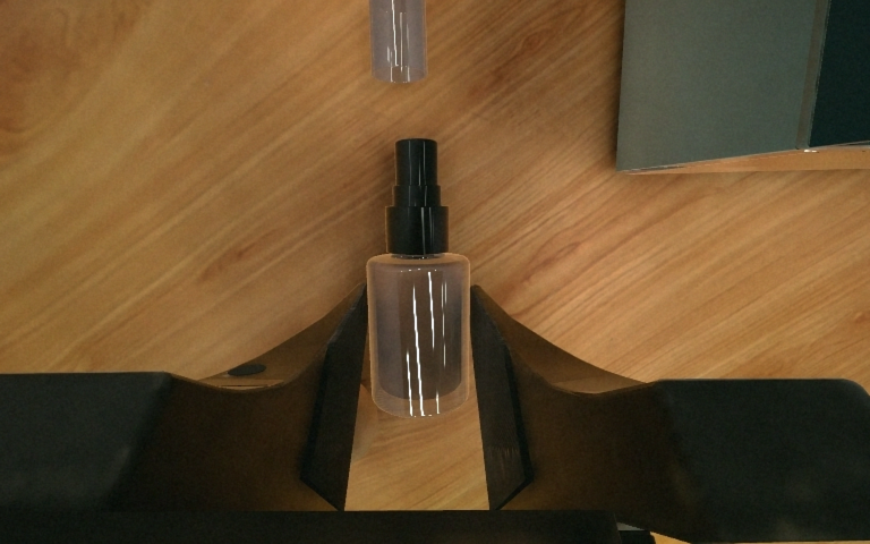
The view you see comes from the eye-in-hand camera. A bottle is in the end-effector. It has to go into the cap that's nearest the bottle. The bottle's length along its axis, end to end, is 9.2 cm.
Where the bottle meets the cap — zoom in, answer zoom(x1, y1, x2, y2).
zoom(230, 0, 600, 370)
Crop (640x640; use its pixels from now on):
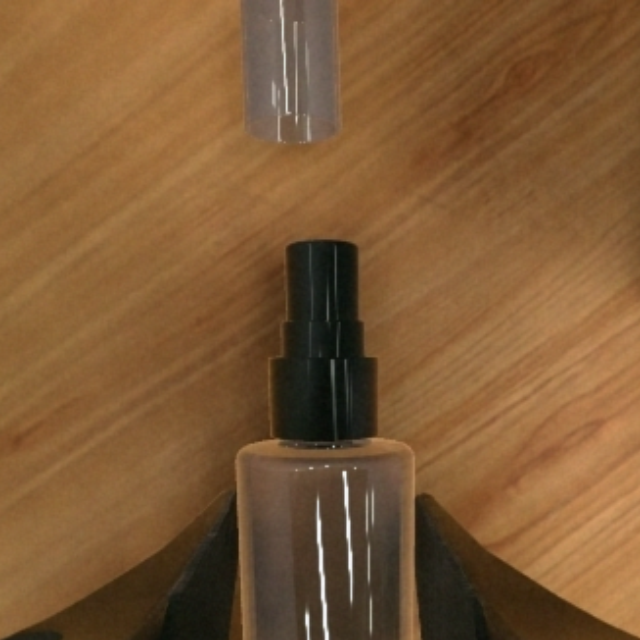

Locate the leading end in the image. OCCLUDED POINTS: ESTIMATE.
(321, 244)

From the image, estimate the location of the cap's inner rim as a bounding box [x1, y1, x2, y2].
[248, 116, 337, 142]

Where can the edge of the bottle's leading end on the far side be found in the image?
(321, 250)

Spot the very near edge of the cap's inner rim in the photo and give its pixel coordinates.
(291, 115)

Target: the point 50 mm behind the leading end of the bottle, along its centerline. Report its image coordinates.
(326, 494)

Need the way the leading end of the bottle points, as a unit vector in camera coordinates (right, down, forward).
[-0.01, -0.99, -0.17]

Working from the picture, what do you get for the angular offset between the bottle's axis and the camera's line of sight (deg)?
81°

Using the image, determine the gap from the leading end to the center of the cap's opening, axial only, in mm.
22.9 mm

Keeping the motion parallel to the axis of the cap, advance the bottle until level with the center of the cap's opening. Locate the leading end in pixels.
(318, 118)

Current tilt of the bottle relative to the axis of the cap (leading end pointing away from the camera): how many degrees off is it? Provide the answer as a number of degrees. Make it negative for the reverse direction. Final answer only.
1

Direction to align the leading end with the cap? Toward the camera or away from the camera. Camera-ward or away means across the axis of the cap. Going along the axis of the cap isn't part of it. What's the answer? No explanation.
away

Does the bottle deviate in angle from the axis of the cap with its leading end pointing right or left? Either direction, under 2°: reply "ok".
ok

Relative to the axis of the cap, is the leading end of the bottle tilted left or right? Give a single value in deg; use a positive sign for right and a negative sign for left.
1

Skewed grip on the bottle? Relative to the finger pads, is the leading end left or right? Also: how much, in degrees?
left, 1°
